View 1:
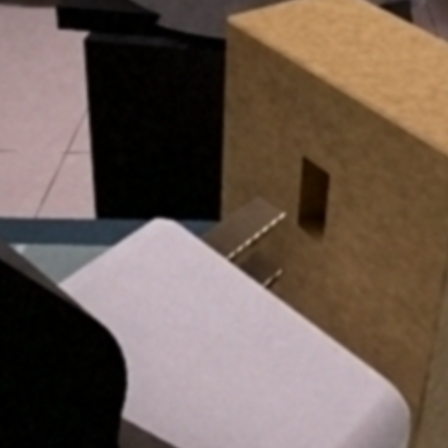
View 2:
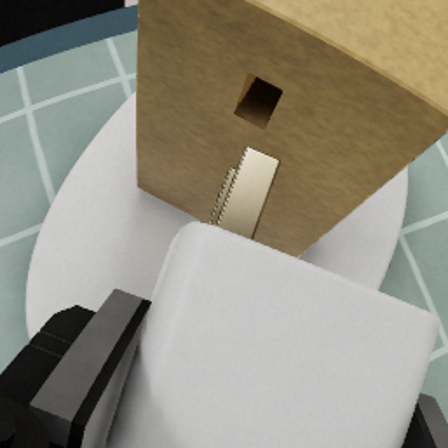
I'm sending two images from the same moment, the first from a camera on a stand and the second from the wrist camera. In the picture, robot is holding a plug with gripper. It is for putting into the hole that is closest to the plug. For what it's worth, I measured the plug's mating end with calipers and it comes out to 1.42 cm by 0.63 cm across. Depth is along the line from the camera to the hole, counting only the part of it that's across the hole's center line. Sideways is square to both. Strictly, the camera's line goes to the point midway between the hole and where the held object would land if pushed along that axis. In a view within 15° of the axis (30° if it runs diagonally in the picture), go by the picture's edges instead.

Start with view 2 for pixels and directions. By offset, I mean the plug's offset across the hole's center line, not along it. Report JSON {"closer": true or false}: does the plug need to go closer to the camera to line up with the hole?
{"closer": false}

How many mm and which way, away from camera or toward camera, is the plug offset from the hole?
2.6 mm toward the camera.

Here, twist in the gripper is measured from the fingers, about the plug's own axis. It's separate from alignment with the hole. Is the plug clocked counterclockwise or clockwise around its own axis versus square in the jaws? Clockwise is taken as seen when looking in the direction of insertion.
Clockwise

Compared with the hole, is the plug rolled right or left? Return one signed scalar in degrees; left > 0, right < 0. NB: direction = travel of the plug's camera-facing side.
-6

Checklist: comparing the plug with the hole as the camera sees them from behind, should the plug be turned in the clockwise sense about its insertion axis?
No

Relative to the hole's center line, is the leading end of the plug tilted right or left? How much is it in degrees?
Left, 8 degrees

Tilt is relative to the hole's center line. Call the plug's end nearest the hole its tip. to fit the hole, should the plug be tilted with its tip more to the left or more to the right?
right

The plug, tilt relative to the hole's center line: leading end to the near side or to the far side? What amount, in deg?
Near side, 7 degrees

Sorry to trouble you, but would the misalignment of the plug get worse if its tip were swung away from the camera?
No
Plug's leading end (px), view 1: (271, 235)
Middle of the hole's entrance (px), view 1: (313, 200)
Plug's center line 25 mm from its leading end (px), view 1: (142, 338)
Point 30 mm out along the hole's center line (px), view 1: (157, 274)
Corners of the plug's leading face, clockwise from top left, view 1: (257, 192), (288, 213), (285, 275), (256, 255)
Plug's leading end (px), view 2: (253, 163)
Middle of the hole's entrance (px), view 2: (256, 102)
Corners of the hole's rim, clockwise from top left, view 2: (248, 72), (283, 90), (264, 129), (233, 113)
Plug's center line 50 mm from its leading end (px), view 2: (156, 443)
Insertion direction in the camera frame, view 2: [0.42, -0.87, 0.27]
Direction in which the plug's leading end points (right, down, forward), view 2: [0.32, -0.94, 0.12]
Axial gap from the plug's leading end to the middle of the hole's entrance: 13.1 mm
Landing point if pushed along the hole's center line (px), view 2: (284, 109)
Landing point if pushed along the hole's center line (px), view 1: (334, 204)

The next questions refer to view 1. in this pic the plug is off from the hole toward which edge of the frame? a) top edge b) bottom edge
b
